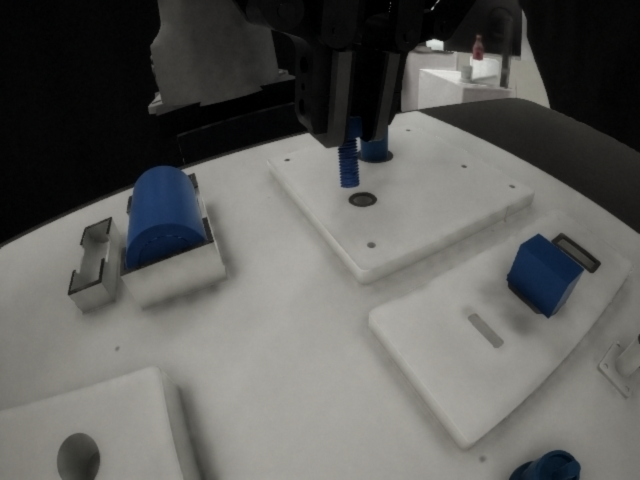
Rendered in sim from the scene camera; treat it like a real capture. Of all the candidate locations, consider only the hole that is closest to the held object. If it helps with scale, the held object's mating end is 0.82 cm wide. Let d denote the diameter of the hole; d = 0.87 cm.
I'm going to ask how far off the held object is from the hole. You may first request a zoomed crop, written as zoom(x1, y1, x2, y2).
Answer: zoom(270, 120, 390, 240)
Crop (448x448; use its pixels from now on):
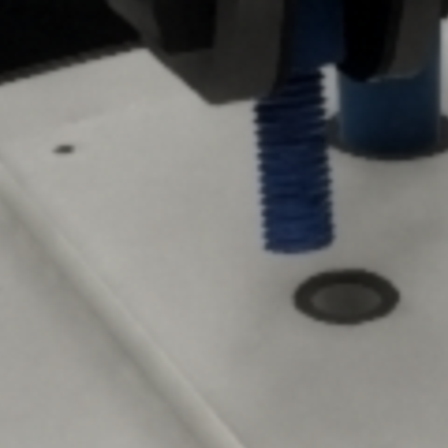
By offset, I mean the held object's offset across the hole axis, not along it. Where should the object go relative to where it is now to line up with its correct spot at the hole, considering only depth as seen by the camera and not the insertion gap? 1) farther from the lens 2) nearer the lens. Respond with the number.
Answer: 1
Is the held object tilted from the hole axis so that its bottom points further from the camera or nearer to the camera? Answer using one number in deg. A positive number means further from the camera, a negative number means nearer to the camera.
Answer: -16
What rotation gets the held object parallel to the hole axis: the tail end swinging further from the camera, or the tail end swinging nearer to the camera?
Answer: nearer
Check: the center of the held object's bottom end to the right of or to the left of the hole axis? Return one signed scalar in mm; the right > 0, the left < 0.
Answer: -5.4
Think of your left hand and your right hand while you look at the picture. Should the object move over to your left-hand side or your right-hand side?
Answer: It should move over to the right-hand side.
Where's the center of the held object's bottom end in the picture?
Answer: x=299, y=245
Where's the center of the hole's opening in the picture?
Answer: x=346, y=296
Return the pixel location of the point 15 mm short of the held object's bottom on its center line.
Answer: x=290, y=113
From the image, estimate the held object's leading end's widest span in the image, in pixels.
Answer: 72 px
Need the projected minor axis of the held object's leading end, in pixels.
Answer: 17 px
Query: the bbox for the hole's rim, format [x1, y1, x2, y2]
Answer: [310, 277, 381, 315]
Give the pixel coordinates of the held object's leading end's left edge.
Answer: x=262, y=247
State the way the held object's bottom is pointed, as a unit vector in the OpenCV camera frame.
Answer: [0.09, 0.92, 0.39]
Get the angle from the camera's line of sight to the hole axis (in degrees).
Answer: 58°
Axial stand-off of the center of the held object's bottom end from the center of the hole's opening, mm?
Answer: 11.3 mm
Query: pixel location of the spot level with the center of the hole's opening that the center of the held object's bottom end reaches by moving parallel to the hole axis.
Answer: x=302, y=328
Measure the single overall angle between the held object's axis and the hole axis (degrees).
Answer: 16°
